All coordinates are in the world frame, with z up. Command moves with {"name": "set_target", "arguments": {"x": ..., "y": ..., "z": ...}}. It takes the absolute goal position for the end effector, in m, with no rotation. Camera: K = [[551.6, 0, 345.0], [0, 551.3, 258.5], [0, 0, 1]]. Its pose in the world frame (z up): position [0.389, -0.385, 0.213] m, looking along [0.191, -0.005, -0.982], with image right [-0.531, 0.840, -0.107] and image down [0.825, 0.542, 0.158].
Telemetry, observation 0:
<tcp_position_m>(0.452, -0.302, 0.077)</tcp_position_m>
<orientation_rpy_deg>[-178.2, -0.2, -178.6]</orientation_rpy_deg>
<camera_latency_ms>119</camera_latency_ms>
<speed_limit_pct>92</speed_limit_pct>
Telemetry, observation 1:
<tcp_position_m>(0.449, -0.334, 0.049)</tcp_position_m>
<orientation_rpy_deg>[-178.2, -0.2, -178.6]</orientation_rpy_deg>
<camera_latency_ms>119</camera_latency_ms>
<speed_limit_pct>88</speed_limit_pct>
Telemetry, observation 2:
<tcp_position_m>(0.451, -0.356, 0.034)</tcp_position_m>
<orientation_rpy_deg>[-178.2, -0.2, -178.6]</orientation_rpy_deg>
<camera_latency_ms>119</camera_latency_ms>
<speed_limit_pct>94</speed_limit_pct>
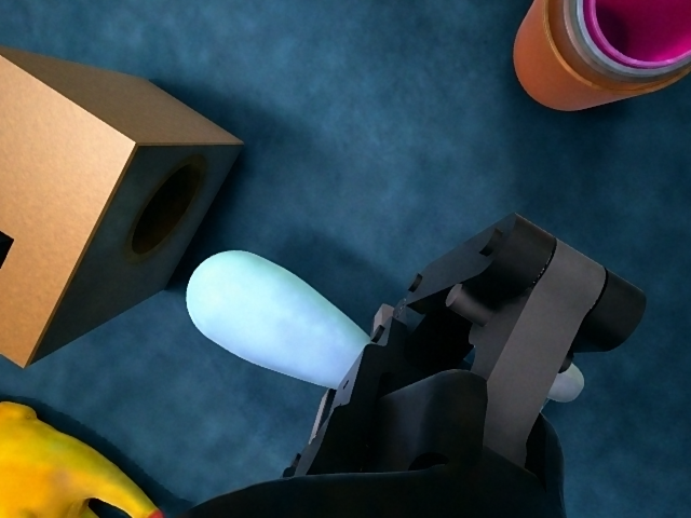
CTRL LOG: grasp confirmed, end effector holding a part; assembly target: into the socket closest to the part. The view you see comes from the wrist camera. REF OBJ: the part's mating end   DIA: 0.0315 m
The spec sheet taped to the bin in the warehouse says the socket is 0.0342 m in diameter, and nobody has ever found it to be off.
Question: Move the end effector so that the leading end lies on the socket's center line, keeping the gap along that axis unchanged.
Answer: {"name": "set_target", "arguments": {"x": 0.438, "y": -0.356, "z": 0.031}}
